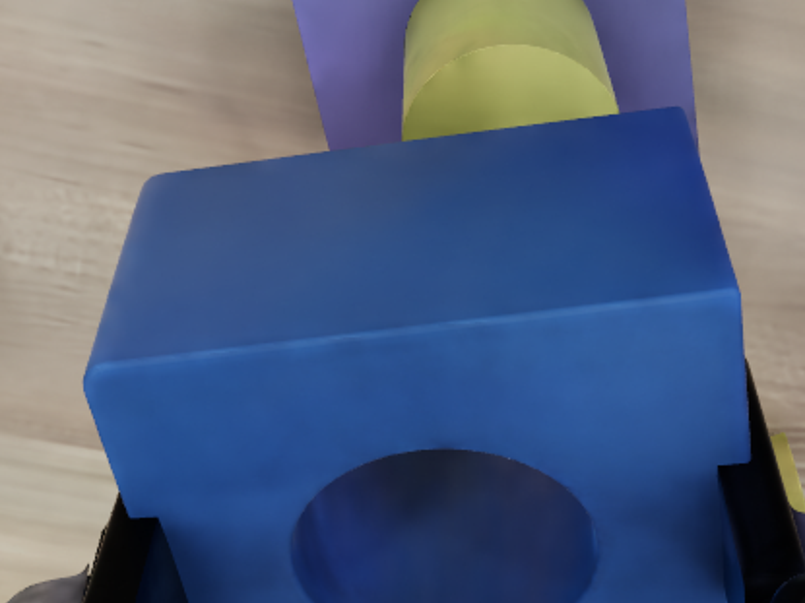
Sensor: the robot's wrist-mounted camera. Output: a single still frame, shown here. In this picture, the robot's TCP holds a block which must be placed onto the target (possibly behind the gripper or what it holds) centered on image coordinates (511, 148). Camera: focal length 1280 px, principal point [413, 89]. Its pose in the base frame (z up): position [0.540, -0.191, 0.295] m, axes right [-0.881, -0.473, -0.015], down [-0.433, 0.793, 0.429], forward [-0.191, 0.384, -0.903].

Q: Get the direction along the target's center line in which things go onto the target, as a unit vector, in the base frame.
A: [0.00, 0.00, -1.00]
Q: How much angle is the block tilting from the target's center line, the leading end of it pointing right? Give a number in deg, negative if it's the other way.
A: +0.5
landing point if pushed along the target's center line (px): [443, 218]
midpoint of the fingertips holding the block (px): [447, 390]
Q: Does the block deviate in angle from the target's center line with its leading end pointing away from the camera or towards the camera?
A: towards
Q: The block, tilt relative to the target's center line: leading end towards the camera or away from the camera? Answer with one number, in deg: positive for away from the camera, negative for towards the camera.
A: -5.8
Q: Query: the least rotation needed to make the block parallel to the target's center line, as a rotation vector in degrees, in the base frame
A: [5, 3, 0]
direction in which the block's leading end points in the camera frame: [0.02, -0.52, 0.86]
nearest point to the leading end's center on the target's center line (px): [525, 269]
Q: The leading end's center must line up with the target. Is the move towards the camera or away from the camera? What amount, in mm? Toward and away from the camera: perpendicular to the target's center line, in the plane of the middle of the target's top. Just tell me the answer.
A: 13 mm towards
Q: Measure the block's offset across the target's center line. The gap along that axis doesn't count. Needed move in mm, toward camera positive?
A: 13 mm
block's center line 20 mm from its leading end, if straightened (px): [445, 438]
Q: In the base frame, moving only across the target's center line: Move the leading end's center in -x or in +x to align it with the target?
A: -x
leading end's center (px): [444, 348]
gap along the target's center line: 37 mm
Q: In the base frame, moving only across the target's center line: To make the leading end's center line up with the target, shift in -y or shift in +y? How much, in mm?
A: 18 mm -y
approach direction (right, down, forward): [0.01, -0.43, 0.90]
